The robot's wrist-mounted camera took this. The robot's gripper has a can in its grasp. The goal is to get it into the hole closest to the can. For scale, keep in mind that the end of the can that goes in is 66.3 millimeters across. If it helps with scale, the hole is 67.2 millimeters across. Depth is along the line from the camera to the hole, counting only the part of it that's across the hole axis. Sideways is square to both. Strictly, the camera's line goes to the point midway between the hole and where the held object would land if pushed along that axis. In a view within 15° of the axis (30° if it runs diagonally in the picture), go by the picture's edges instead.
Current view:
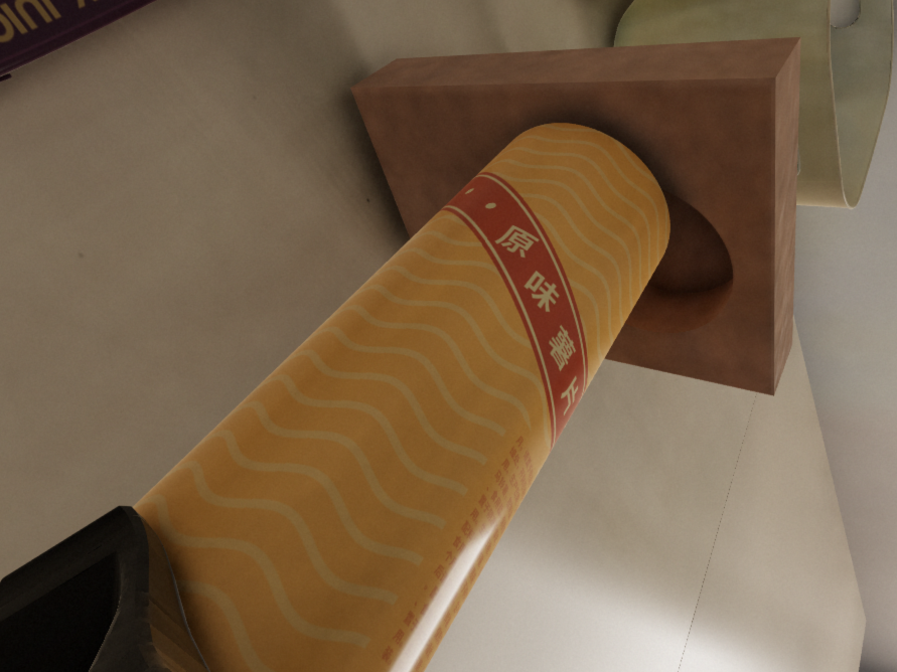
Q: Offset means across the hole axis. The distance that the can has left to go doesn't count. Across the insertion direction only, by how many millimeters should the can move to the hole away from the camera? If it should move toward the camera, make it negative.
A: +10 mm
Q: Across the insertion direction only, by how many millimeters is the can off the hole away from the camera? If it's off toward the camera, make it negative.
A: -10 mm
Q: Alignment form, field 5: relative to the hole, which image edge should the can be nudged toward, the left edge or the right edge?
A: Right edge
